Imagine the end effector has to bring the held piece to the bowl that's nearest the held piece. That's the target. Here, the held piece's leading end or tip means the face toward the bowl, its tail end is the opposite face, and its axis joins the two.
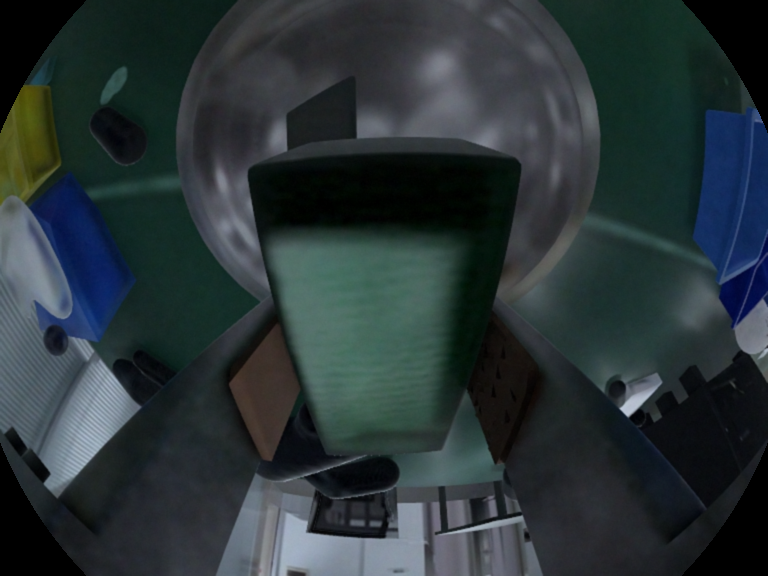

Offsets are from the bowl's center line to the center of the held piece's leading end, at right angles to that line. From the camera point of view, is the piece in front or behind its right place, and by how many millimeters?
Behind, 32.7 mm

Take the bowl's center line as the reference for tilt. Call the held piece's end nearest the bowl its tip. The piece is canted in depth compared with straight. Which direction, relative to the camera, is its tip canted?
Away from the camera

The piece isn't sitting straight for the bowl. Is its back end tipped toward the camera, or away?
Toward
